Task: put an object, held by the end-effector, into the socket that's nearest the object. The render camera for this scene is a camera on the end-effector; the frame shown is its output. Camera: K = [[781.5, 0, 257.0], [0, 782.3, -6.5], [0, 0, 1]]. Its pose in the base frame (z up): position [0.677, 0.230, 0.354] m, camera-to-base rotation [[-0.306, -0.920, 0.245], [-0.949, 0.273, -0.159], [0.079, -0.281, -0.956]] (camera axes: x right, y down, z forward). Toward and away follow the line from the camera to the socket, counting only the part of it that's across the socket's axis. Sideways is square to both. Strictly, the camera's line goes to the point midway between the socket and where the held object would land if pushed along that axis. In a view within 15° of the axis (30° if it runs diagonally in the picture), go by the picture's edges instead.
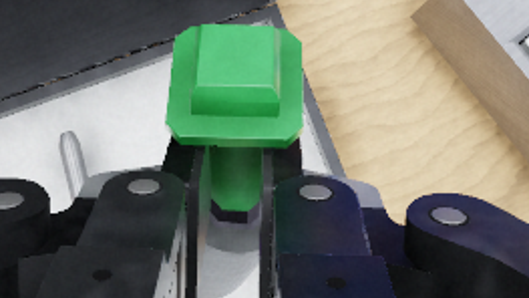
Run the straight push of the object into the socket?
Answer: No. Swing the object's back end 13 degrees right, pivoting on its leading end. Then slide it straight in.
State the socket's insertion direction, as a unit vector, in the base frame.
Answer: [-0.22, 0.21, -0.95]
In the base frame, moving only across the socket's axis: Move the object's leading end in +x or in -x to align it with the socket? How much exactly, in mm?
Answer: 0 mm
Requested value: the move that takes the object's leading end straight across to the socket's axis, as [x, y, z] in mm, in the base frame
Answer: [0.1, -0.3, -0.1]
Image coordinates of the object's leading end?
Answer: (237, 182)
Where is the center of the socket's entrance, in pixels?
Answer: (236, 185)
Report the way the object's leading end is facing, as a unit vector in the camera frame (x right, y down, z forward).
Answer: [-0.02, 0.65, 0.76]
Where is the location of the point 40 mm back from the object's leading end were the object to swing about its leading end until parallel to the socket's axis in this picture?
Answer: (280, 105)
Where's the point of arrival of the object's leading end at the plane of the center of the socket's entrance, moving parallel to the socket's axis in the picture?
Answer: (234, 186)
